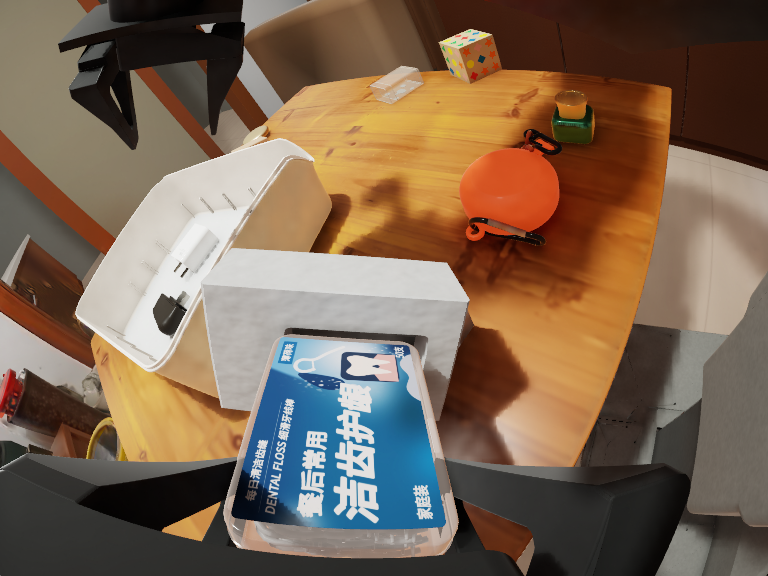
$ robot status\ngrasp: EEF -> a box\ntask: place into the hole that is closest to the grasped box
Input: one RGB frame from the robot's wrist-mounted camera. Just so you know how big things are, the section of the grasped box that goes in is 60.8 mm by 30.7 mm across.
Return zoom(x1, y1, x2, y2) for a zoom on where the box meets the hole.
zoom(130, 200, 480, 550)
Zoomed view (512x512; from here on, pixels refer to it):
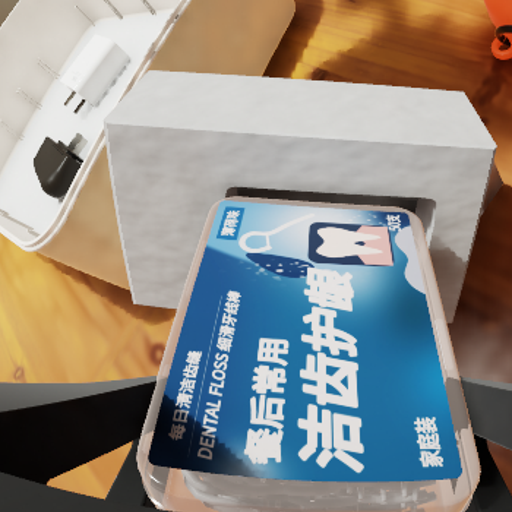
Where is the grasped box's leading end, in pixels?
(312, 240)
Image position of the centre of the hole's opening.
(327, 239)
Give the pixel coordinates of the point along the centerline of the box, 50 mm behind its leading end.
(310, 372)
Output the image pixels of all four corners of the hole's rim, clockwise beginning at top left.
(221, 185), (439, 198), (421, 284), (226, 274)
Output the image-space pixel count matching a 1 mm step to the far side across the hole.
2.7
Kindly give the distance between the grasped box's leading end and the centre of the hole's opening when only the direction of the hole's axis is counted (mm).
1.6 mm
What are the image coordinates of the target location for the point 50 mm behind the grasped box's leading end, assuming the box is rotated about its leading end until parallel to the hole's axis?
(308, 372)
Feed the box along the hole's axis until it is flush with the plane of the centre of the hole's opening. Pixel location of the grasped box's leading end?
(313, 237)
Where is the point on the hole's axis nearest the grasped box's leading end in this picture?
(327, 242)
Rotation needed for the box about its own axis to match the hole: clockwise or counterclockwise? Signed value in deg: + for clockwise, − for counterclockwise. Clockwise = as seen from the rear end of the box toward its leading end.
0
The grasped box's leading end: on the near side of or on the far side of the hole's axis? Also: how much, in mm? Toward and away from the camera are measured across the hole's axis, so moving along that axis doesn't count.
Near side, 0.6 mm
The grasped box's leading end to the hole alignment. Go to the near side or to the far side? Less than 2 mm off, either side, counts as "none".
none
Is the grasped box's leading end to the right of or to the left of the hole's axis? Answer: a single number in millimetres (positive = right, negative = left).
-4.2
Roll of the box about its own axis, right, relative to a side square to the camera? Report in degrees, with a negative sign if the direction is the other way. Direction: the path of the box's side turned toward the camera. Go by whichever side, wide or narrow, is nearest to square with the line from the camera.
+1
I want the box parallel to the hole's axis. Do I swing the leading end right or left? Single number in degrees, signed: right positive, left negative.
0
